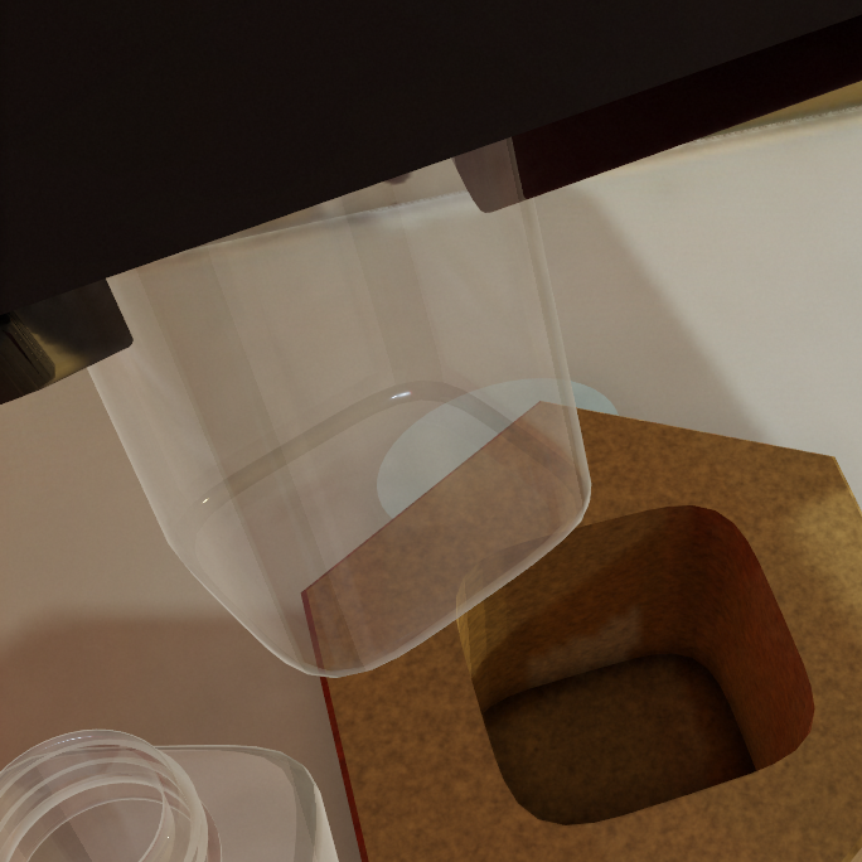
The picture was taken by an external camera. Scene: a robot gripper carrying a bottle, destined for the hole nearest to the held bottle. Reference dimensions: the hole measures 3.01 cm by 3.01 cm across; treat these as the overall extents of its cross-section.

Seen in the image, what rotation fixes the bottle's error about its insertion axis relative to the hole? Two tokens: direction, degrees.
clockwise 23
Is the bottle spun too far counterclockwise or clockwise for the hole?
Counterclockwise
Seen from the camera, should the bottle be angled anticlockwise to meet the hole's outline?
No
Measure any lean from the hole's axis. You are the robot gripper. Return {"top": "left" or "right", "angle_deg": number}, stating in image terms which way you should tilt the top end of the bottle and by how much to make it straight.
{"top": "right", "angle_deg": 9}
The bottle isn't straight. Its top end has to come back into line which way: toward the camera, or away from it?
toward
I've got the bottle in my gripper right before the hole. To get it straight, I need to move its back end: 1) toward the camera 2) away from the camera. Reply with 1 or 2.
1
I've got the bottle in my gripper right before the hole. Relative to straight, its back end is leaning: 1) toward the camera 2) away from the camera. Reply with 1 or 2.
2
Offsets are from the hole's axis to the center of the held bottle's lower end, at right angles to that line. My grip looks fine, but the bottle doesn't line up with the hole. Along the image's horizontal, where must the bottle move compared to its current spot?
To the right of it.
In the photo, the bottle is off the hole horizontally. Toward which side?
The left side
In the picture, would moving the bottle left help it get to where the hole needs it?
No
